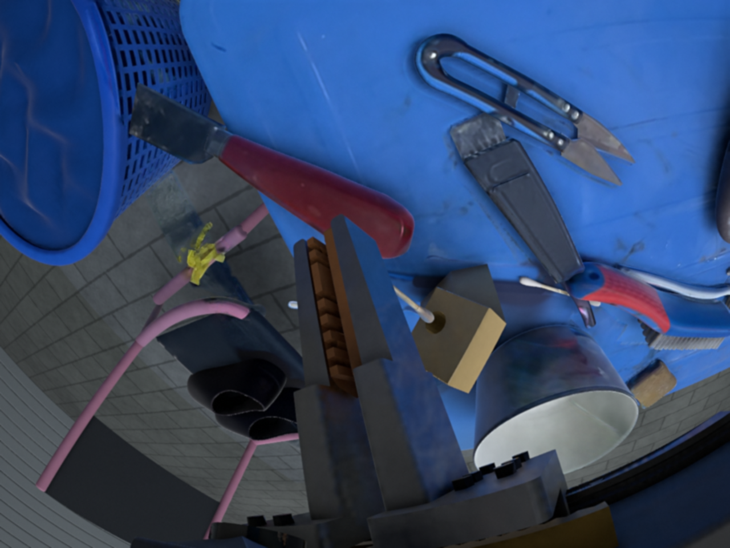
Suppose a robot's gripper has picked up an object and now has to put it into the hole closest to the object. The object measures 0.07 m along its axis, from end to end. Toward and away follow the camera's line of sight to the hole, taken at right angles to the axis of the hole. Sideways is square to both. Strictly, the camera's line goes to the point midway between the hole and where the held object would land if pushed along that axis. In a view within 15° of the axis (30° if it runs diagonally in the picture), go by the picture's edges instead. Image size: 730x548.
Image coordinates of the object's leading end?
[431, 319]

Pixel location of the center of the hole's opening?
[435, 322]

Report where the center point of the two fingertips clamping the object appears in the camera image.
[335, 244]

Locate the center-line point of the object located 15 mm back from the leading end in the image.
[415, 307]

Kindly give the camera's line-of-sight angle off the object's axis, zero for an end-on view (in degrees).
29.4

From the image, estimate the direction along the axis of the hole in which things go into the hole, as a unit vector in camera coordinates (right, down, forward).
[0.64, 0.43, 0.64]

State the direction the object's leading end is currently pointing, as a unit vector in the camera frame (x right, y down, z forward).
[0.53, 0.41, 0.74]

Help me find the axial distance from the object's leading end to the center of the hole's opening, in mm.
7.0

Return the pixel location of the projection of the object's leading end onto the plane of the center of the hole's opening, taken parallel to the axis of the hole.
[439, 324]

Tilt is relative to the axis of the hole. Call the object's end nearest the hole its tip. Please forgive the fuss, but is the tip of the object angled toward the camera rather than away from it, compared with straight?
No

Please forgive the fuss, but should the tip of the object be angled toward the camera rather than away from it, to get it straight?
Yes

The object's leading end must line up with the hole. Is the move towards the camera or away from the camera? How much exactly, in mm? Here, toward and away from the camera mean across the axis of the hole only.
2.4 mm away

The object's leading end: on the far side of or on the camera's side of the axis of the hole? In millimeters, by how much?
2.4 mm to the camera's side
